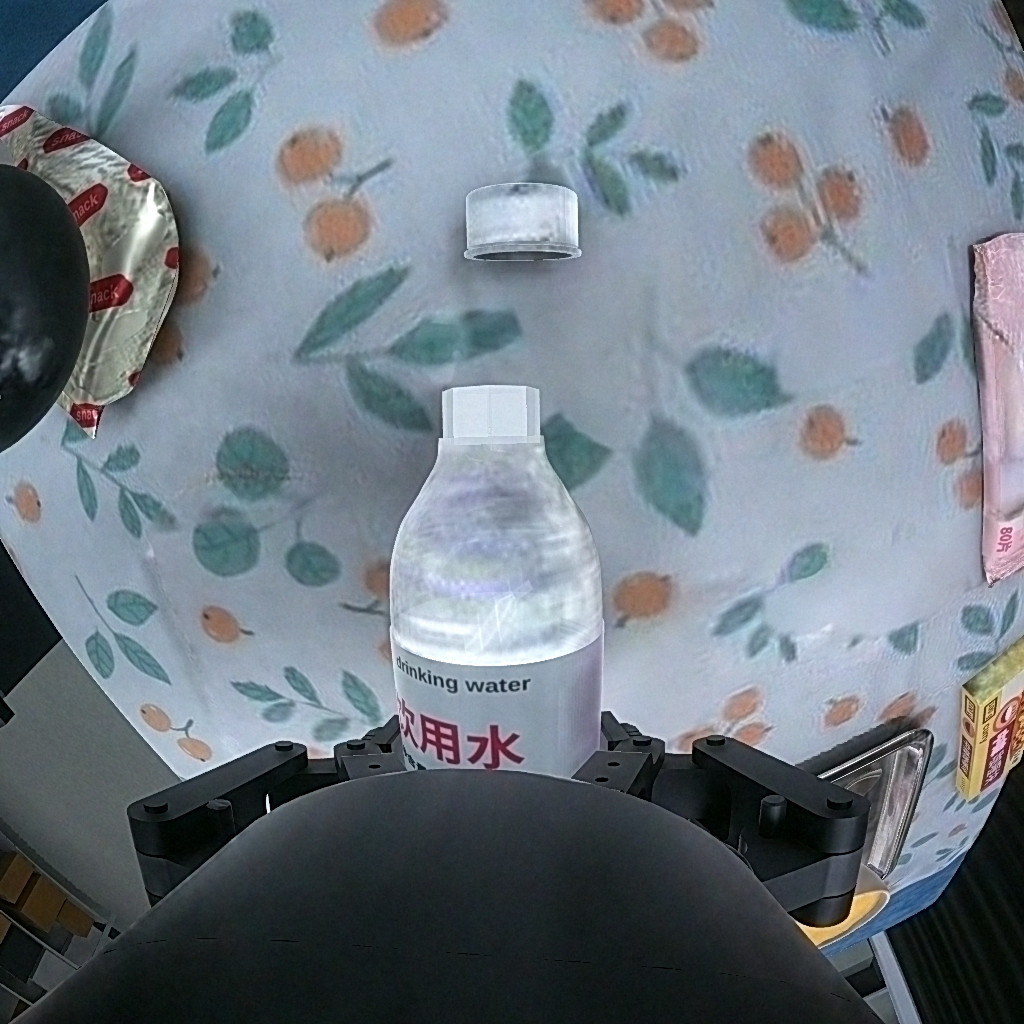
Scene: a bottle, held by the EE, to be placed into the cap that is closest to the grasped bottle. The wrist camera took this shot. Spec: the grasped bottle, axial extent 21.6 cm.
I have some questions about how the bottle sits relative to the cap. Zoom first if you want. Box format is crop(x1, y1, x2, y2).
crop(110, 140, 680, 710)
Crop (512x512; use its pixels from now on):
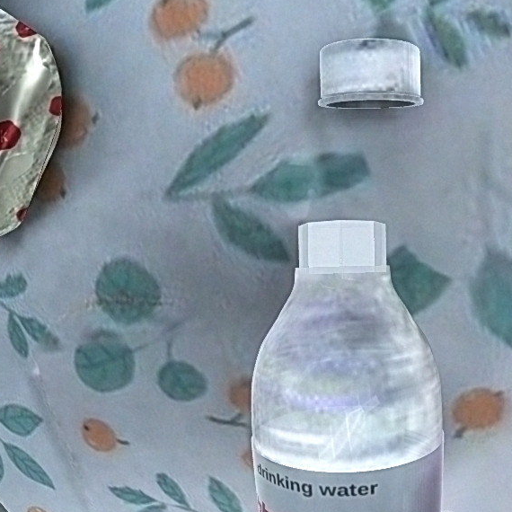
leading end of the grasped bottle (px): x=341, y=224
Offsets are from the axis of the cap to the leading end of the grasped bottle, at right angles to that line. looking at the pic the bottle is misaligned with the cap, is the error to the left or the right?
to the left
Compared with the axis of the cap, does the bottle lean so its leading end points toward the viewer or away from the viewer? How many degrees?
14° away
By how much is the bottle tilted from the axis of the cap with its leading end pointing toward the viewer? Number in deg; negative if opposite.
-14
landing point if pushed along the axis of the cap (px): x=338, y=101
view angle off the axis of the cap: 85°
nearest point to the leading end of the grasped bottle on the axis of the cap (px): x=372, y=219
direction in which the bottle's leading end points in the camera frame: [-0.02, -0.99, -0.14]
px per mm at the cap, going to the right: 3.3
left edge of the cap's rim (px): x=326, y=105
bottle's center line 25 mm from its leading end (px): x=343, y=309
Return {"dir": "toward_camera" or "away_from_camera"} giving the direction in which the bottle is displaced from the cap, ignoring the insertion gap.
{"dir": "toward_camera"}
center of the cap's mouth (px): x=370, y=104
